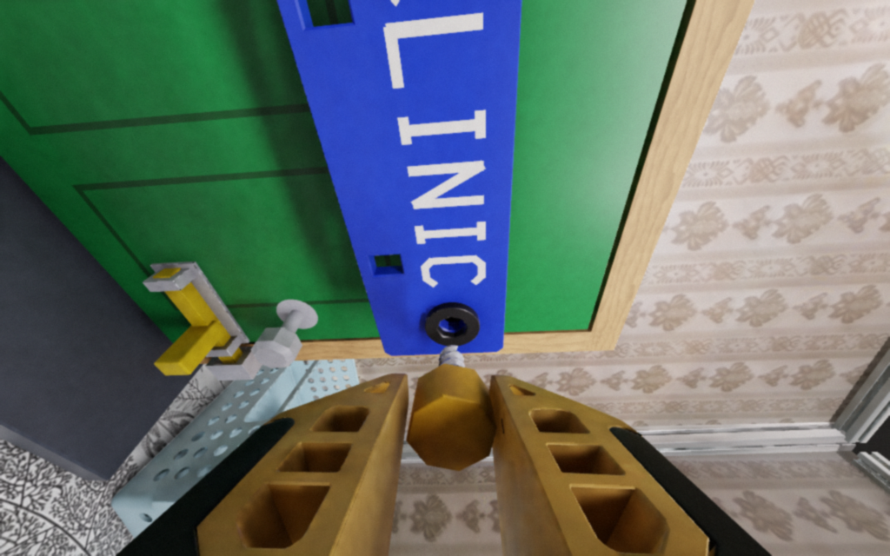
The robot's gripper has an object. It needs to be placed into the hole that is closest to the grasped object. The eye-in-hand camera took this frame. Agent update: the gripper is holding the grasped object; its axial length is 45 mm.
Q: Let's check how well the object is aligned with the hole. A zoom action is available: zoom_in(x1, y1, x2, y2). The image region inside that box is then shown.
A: zoom_in(350, 250, 550, 450)
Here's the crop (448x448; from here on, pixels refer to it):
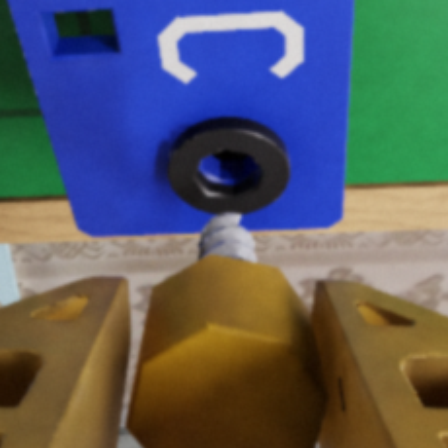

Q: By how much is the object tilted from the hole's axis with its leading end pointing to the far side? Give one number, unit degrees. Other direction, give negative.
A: 22

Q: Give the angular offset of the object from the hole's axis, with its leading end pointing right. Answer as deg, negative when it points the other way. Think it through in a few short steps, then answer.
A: Leading end at [226, 233]
30 mm back along its center line: [226, 337]
If it were straight, that would be at [226, 391]
The difference has a component of 0.4 px right
At about 6.74 px/mm, that's 0.4 / 6.74 = 0.1 mm
Its tail end leans asin(0.1 / 30) = 0° that way
Answer: 0

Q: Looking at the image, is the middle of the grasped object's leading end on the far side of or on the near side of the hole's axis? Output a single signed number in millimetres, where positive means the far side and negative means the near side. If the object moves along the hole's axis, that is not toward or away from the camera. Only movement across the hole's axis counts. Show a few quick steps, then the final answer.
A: Leading end at [226, 233], hole at [228, 175]
Gap along the axis ≈ 9.3 mm
Pushed straight in, it lands at [226, 196]
Its miss has a component of 20.9 px to the far side
Scale that way ≈ 3.52 px/mm
Offset = 20.9 / 3.52 = 5.9 mm
Answer: 5.9
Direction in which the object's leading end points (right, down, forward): [0.02, -0.25, 0.97]
